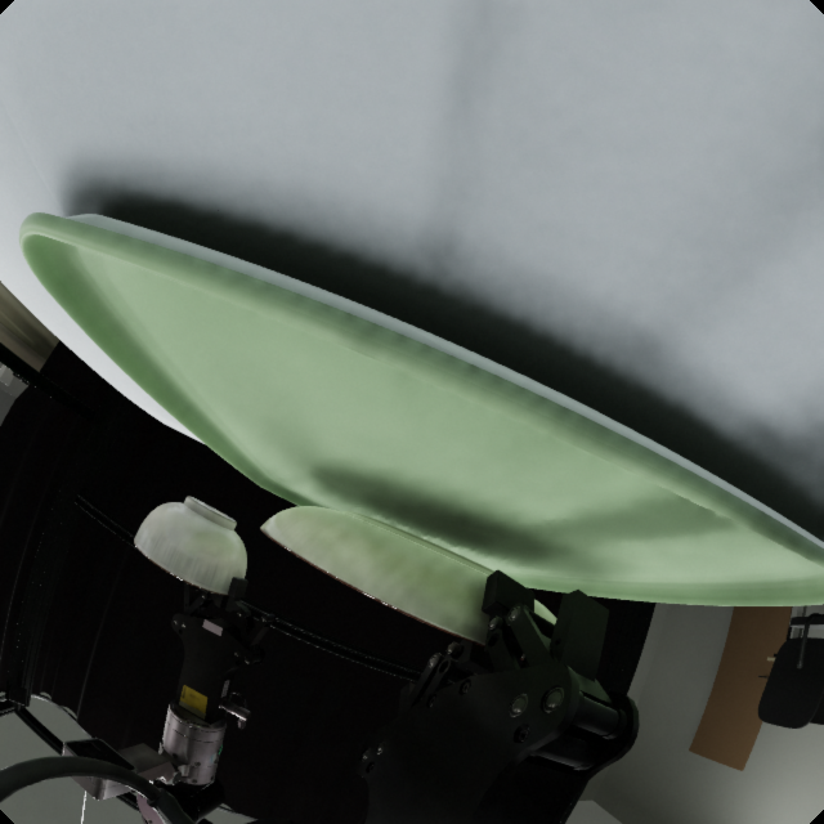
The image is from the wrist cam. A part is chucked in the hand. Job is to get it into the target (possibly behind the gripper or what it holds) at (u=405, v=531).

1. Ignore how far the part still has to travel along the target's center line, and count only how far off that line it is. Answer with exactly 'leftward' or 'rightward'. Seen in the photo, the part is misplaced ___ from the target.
rightward
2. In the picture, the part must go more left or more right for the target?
More left
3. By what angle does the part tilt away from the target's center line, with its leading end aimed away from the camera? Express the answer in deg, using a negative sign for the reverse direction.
+2
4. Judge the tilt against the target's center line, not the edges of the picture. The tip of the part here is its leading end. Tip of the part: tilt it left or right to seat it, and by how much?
Left by 4°
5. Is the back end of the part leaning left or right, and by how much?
Left, 4°
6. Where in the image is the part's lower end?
[433, 555]
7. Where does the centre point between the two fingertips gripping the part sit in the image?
[500, 592]
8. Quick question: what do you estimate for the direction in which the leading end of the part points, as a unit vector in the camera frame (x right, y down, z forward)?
[0.43, -0.82, 0.38]
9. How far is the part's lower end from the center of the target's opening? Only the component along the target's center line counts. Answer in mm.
7 mm
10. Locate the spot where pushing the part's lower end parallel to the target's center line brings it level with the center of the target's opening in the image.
[438, 543]
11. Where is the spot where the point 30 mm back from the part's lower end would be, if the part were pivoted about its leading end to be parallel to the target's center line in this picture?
[414, 605]
